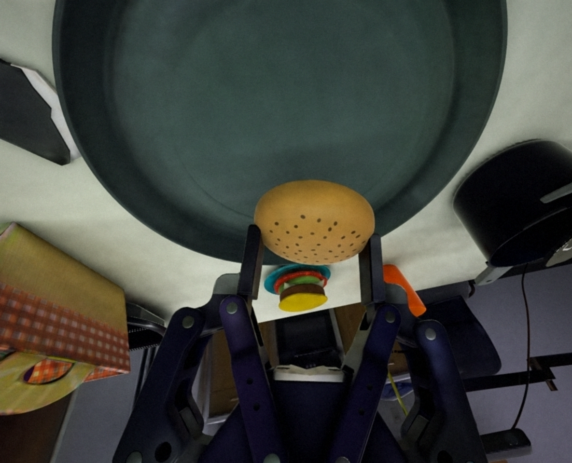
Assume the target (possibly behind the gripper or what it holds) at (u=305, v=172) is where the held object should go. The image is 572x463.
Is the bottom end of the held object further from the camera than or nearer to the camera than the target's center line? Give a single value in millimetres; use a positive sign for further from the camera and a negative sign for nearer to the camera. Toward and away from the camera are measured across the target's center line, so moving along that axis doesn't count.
1
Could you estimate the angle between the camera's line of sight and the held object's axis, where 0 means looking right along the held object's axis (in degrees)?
53°
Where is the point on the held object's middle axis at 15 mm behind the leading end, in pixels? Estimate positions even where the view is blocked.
[312, 241]
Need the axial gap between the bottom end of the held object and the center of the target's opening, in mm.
42 mm
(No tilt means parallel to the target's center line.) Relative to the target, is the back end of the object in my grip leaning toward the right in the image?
No
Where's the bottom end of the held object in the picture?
[314, 220]
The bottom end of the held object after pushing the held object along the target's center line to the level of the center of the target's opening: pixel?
[302, 174]
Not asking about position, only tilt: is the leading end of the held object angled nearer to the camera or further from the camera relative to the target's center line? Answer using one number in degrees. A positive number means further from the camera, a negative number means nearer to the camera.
0
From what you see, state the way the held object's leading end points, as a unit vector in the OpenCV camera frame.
[0.08, -0.83, 0.56]
